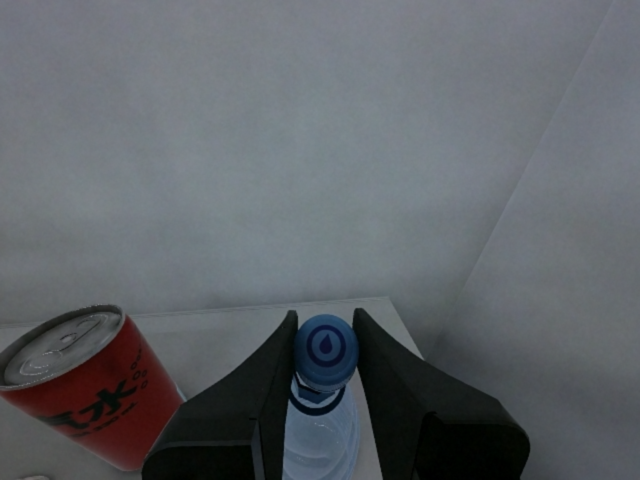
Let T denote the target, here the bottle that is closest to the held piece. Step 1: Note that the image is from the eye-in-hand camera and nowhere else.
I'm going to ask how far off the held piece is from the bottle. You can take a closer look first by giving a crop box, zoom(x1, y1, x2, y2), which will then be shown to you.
zoom(270, 290, 410, 430)
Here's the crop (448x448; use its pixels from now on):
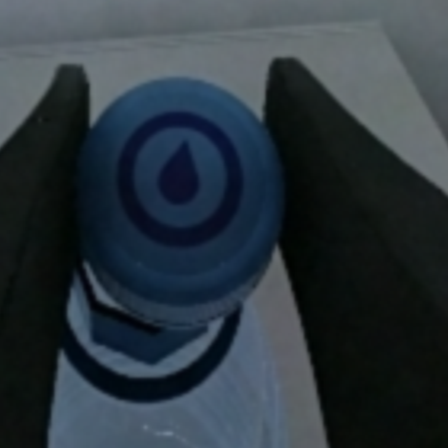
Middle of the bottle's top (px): (147, 240)
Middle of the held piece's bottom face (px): (177, 205)
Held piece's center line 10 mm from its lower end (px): (179, 182)
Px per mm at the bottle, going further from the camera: 6.6
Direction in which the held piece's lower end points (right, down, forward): [-0.01, 0.73, 0.68]
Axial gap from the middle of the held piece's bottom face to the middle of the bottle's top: 0.006 m
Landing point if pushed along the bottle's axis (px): (175, 227)
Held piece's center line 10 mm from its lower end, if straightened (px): (179, 166)
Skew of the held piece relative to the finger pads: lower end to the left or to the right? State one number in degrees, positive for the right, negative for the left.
0
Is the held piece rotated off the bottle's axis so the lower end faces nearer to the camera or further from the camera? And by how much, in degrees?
Further, 13 degrees
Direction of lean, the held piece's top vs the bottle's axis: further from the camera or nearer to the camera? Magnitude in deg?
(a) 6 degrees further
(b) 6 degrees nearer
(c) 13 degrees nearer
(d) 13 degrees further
c
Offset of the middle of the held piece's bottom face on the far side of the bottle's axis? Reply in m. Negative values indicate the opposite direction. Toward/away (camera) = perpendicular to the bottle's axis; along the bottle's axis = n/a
0.002
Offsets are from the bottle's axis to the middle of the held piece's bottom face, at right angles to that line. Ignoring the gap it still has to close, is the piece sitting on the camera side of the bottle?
No
